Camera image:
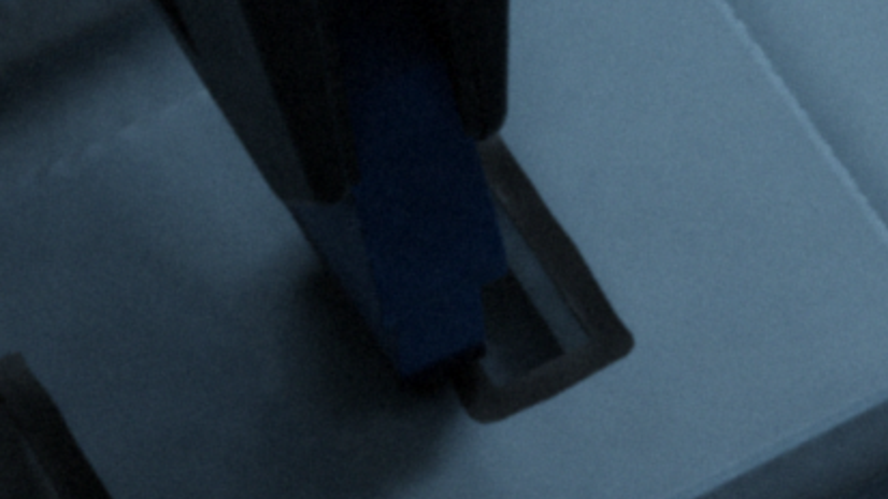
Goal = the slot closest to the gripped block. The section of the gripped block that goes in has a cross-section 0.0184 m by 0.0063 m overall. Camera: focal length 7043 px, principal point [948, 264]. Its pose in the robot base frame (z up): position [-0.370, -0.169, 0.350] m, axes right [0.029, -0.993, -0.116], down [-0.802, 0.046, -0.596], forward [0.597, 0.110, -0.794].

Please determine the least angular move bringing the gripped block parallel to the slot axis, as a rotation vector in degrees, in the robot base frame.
[-7, 0, 0]

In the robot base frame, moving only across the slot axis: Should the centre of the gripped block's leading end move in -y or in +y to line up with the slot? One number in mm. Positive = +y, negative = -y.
-6

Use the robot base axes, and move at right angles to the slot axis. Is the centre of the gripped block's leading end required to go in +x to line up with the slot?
Yes

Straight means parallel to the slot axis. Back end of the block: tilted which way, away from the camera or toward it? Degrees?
Toward the camera, 2°

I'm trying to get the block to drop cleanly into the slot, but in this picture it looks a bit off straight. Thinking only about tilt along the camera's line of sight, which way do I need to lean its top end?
Away from the camera

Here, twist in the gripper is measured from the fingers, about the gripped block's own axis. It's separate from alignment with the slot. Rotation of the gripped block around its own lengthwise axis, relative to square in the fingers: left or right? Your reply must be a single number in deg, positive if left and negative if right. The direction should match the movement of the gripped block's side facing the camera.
1

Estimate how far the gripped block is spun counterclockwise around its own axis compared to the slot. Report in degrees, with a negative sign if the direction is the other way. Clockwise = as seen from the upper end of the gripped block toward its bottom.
0

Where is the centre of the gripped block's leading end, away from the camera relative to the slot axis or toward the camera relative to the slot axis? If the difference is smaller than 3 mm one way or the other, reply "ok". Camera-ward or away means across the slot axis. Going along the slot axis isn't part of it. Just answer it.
ok

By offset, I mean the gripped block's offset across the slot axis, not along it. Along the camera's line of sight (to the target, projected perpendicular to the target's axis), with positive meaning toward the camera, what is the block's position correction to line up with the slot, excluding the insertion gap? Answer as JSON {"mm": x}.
{"mm": -1}

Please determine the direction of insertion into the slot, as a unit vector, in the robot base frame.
[0.00, 0.00, -1.00]

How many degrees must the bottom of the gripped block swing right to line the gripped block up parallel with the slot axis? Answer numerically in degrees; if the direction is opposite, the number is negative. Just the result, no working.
7

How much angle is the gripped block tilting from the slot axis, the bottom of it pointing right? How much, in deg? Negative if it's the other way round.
-7

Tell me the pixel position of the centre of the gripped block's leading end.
[383, 277]

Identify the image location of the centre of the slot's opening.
[481, 267]

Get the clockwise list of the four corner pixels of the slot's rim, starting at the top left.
[370, 196], [467, 148], [594, 340], [494, 390]

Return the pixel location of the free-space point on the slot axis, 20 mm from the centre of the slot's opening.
[429, 84]

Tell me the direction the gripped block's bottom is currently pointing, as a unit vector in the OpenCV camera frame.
[0.00, 0.60, 0.80]

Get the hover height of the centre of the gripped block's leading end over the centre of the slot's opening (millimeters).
3

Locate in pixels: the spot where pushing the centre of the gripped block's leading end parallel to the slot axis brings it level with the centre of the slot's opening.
[391, 302]

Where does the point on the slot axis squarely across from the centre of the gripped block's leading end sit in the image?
[473, 241]
